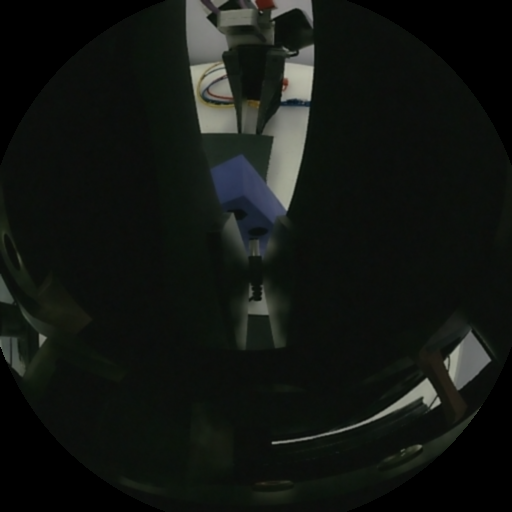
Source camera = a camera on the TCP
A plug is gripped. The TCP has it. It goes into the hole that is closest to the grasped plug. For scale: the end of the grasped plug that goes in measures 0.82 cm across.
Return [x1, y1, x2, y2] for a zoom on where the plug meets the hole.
[200, 200, 300, 300]
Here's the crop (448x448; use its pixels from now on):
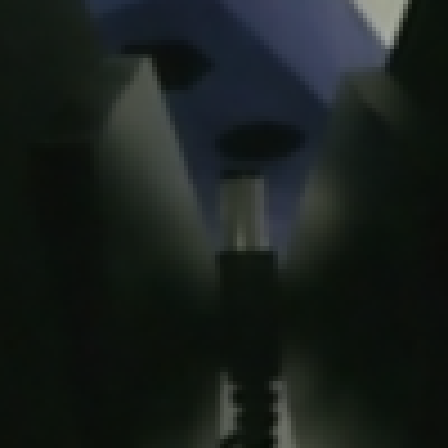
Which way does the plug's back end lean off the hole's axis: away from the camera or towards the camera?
Away
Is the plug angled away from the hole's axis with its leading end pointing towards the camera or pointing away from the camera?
Towards
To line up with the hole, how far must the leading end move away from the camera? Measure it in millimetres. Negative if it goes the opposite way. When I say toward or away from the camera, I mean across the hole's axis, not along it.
-0.6
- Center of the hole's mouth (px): (260, 142)
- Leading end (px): (240, 171)
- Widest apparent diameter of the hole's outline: 93 px
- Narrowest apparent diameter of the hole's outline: 38 px
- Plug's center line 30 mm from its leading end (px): (255, 405)
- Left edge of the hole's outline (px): (214, 146)
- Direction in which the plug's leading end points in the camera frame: [-0.06, -1.00, -0.02]
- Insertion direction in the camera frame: [-0.07, -0.96, 0.28]
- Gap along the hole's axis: 3.5 mm
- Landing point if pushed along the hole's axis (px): (238, 146)
